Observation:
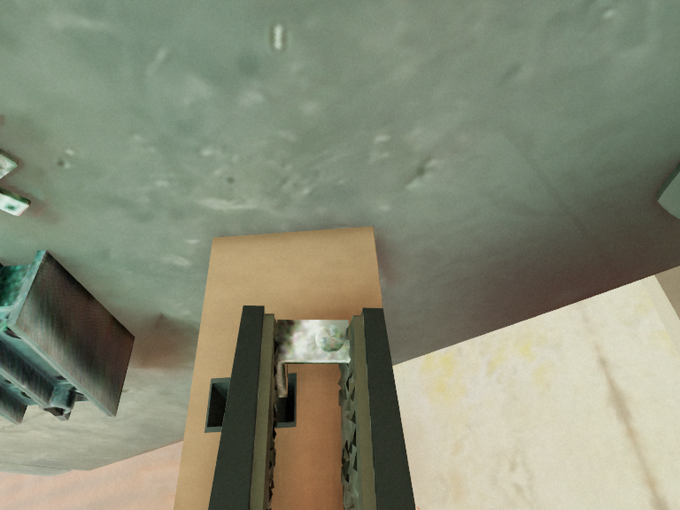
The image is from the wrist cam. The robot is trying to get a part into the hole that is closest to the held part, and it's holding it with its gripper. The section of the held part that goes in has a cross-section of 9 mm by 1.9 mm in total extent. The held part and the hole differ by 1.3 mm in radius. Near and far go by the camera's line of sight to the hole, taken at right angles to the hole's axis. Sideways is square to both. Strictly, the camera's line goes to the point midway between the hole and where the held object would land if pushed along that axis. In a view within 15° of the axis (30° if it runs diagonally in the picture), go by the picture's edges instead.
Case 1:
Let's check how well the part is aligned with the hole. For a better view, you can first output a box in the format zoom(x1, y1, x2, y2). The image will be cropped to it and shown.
zoom(200, 290, 360, 450)
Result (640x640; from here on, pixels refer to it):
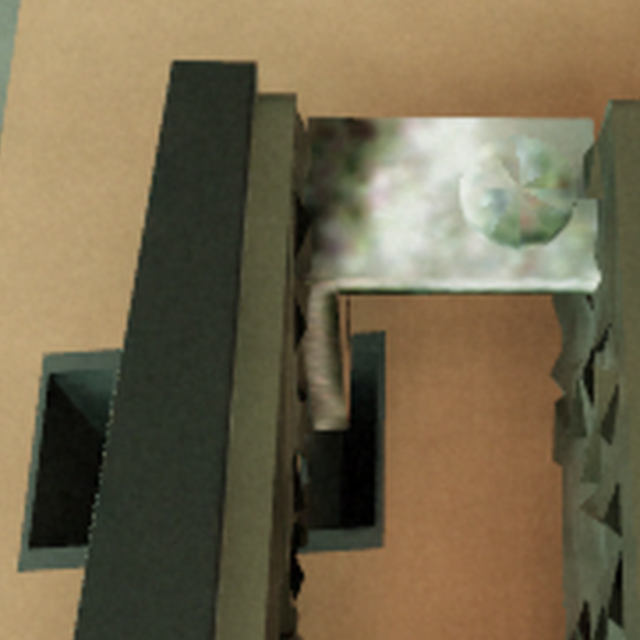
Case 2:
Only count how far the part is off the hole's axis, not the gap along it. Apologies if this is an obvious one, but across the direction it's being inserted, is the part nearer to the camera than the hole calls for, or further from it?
nearer
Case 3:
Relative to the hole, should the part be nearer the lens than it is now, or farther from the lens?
Farther
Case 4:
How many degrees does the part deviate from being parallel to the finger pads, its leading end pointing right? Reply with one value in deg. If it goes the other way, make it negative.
2
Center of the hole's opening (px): [342, 438]
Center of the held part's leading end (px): [334, 362]
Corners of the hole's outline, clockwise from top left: [311, 355], [377, 350], [375, 527], [305, 531]
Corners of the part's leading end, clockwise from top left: [322, 291], [353, 291], [347, 437], [315, 437]
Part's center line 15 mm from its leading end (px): [326, 256]
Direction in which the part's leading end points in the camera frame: [-0.07, 0.60, 0.80]
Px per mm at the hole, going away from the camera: 14.6
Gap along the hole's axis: 14 mm
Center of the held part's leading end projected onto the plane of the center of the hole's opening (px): [368, 439]
